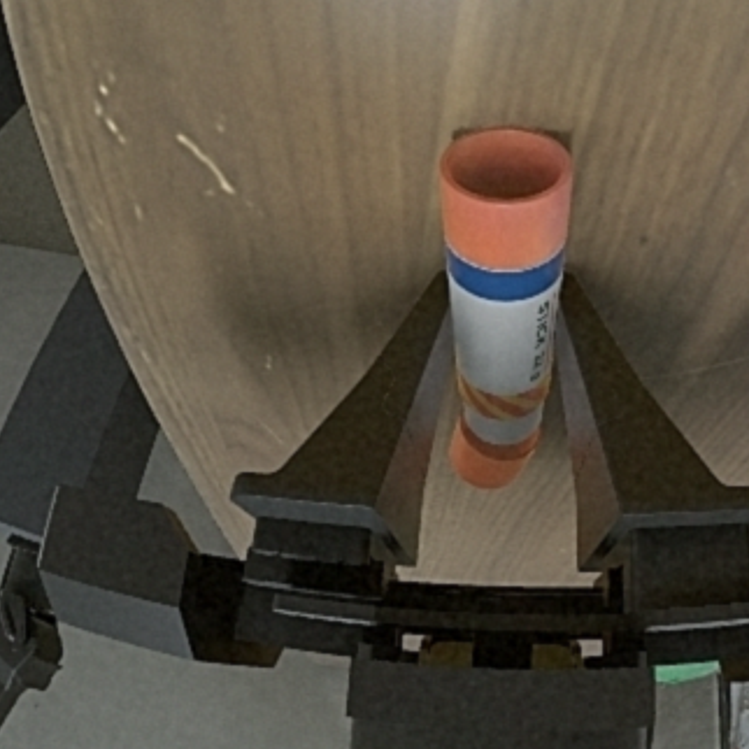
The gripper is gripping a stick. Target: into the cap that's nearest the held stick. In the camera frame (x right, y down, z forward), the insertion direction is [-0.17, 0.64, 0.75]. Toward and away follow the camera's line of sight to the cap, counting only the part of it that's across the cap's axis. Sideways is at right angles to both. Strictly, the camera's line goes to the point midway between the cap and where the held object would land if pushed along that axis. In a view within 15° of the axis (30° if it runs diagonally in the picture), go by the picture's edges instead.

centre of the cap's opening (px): (501, 423)
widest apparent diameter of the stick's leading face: 77 px
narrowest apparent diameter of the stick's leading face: 66 px
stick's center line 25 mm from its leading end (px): (504, 366)
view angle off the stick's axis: 30°
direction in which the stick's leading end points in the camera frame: [0.04, 0.65, 0.76]
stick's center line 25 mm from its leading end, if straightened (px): (522, 367)
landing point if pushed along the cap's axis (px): (500, 418)

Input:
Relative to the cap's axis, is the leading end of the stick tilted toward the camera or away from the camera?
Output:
away

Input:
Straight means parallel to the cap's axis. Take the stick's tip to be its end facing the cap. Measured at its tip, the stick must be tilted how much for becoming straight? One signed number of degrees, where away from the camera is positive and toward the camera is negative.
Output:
-5°
